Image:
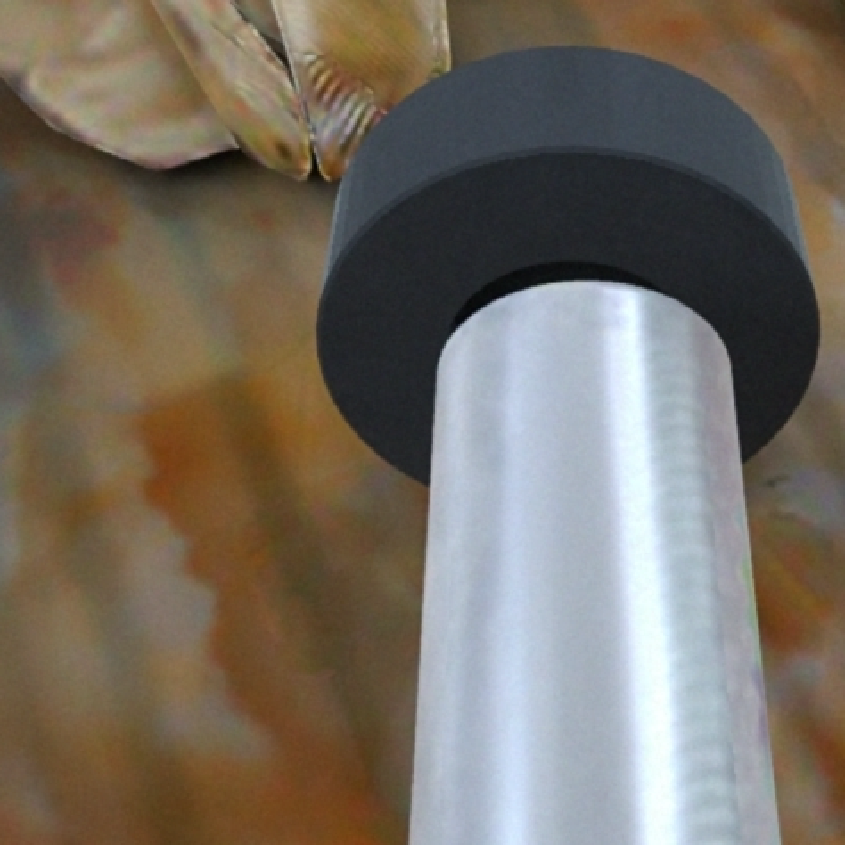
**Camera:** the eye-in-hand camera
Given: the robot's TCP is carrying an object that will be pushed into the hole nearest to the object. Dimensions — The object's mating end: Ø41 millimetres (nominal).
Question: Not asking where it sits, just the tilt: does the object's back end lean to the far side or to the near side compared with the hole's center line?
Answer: far side

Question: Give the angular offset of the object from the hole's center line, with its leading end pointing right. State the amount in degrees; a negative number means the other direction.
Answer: 0

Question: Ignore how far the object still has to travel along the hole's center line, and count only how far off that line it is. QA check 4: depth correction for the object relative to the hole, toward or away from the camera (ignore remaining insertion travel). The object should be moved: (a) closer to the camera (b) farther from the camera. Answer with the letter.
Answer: b

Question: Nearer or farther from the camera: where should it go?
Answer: farther

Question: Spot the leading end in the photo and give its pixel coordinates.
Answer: (584, 375)

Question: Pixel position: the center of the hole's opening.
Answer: (569, 357)

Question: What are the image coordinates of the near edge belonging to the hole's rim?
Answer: (566, 261)

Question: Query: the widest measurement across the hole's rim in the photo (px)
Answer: 249

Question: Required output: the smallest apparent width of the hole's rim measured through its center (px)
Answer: 181

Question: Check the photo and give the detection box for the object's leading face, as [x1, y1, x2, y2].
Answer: [438, 276, 730, 458]

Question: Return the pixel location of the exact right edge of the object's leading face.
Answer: (729, 372)

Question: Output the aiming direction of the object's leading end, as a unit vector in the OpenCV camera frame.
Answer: [-0.03, -0.81, 0.59]

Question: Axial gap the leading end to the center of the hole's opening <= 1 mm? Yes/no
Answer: no

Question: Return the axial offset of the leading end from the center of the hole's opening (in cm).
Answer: 3.3

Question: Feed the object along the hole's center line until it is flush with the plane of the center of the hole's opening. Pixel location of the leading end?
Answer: (579, 228)
